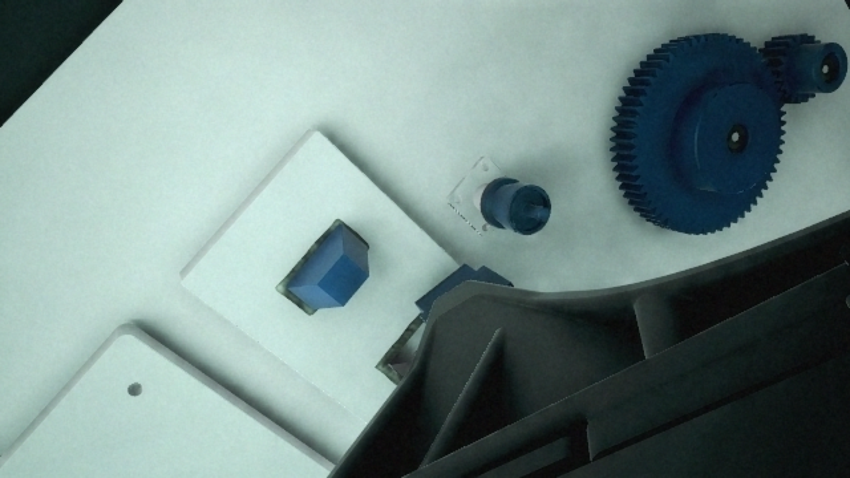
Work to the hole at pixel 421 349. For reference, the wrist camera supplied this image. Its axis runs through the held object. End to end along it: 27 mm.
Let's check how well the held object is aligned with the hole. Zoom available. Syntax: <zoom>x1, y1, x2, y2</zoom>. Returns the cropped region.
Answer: <zoom>280, 140, 560, 420</zoom>
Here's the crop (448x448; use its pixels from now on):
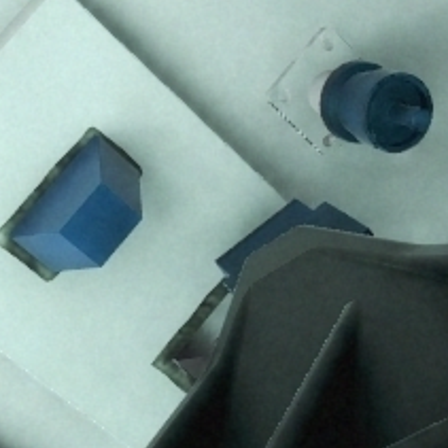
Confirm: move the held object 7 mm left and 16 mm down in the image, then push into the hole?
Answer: Not yet. Tilt the held object's tail end 3 degrees right, pivoting on its leading end. Then make that move, and push it straight in.
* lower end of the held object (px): (268, 248)
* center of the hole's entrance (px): (225, 335)
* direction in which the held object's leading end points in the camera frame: [-0.33, -0.22, 0.92]
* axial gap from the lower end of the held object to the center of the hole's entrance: 3 mm
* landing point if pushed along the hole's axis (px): (261, 244)
